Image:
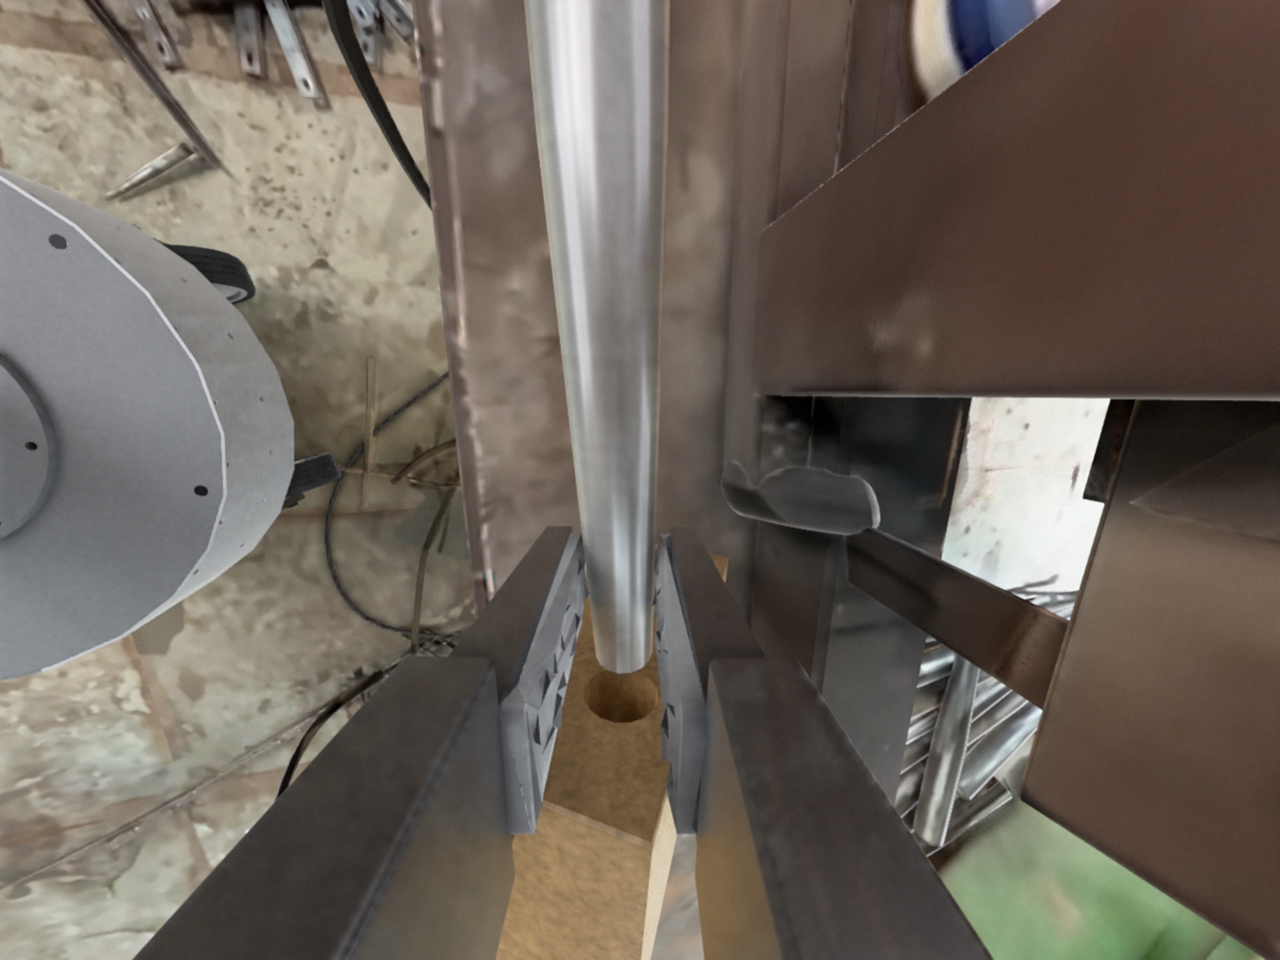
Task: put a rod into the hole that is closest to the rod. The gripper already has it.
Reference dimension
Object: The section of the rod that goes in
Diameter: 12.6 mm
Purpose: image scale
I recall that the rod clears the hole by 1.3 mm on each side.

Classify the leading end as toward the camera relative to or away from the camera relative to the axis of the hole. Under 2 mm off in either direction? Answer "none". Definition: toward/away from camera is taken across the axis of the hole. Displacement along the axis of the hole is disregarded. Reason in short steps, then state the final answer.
Leading end at x=624, y=655, hole at x=621, y=693
Gap along the axis ≈ 9.1 mm
Pushed straight in, it lands at x=621, y=694
Its miss has a component of 1.7 px toward the camera
Scale that way ≈ 3.59 px/mm
Offset = 1.7 / 3.59 = 0.5 mm
Final answer: none
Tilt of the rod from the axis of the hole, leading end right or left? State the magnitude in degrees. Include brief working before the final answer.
Leading end at x=624, y=655
50 mm back along its center line: x=614, y=407
If it were straight, that would be at x=643, y=400
The difference has a component of 26.7 px left
At about 6.21 px/mm, that's 26.7 / 6.21 = 4.3 mm
Its tail end leans asin(4.3 / 50) = 5° that way, so its leading end points right
Final answer: right, 5 deg
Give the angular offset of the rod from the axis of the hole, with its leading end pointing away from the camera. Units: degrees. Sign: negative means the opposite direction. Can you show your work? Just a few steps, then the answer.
If it were straight, the rod would be seen about 54° from end-on
It's seen about 43° from end-on
Its tail end leans 54 - 43 = 11° toward the camera, so its leading end points away from the camera
Final answer: 11
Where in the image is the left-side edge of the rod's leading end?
x=596, y=655
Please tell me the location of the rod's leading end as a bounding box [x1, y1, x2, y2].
[596, 634, 651, 679]
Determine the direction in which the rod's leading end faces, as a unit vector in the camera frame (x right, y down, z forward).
[0.02, 0.92, 0.40]
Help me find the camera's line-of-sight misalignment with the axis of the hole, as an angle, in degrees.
50 deg
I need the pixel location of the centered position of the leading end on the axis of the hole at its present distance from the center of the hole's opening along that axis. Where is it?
x=624, y=654
